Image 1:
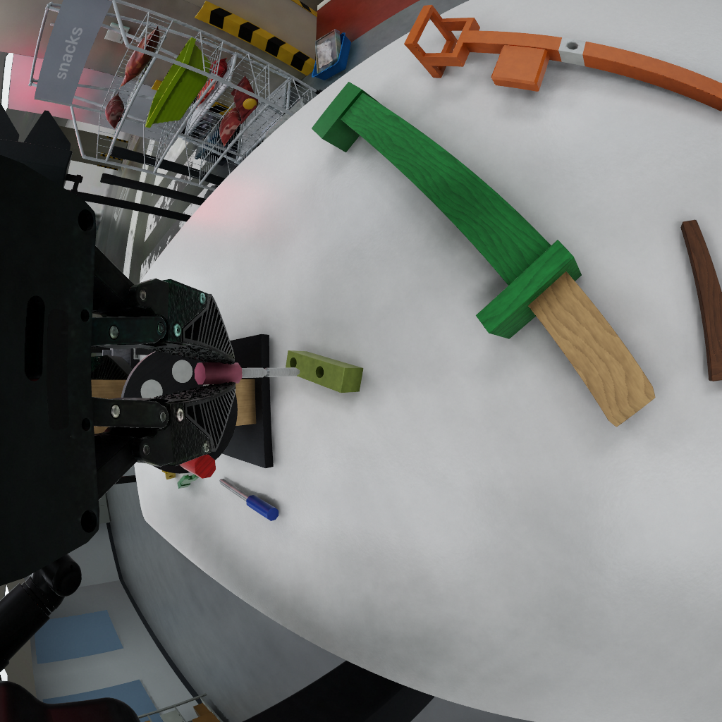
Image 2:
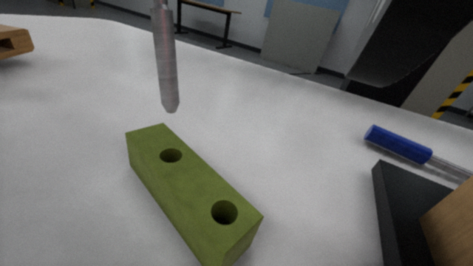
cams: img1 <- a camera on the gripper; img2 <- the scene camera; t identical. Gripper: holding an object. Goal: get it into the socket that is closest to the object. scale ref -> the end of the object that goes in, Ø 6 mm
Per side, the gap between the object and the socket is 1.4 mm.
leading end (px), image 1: (298, 371)
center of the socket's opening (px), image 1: (319, 372)
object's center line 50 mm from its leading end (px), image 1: (243, 372)
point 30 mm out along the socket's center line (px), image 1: (287, 372)
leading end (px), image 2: (171, 112)
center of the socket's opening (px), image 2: (171, 155)
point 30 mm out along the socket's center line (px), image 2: (171, 85)
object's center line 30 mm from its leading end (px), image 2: (161, 11)
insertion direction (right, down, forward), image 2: [-0.19, 0.82, 0.54]
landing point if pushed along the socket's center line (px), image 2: (171, 155)
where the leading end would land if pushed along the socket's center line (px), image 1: (319, 371)

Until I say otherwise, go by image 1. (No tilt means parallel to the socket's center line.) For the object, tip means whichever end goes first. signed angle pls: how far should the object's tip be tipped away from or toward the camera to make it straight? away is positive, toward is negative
-9°

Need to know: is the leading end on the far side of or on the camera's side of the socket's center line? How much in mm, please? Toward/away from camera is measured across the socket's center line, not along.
far side, 0.1 mm

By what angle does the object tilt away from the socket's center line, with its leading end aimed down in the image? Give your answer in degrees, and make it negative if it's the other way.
-1
